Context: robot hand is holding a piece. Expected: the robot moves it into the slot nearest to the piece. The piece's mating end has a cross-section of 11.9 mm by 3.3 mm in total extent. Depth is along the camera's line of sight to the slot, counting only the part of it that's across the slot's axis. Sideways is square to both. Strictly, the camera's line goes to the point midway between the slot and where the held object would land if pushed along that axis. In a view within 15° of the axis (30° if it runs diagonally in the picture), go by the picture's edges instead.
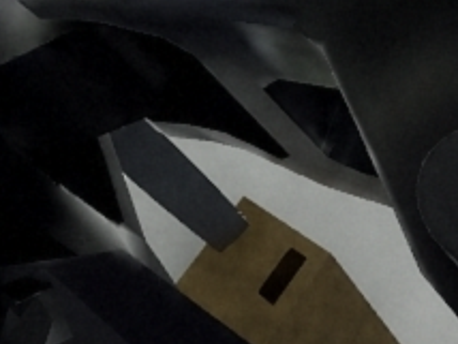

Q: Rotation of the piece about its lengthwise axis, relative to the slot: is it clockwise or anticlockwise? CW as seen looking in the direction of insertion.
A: Clockwise
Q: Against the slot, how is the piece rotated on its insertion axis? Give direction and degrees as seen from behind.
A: Clockwise 15°
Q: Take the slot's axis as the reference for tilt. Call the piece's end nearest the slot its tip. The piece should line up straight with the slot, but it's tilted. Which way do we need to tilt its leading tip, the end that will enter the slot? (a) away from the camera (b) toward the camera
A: a
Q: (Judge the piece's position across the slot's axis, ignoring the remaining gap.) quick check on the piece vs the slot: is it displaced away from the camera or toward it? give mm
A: away from the camera, 7.1 mm
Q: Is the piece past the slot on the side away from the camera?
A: Yes
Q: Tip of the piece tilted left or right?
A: Right
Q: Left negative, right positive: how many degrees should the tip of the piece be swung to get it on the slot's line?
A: -5°
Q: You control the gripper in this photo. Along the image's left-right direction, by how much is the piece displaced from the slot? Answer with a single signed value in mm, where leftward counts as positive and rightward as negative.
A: +2.8 mm
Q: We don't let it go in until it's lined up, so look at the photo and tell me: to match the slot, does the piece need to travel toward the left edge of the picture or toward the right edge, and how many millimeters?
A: Toward the right edge, 2.8 mm
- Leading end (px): (232, 235)
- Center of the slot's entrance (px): (282, 275)
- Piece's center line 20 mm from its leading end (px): (184, 191)
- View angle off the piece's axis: 41°
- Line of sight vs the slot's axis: 34°
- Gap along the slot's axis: 12.0 mm
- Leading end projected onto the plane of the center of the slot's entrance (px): (254, 261)
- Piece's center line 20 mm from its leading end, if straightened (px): (192, 188)
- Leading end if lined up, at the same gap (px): (259, 248)
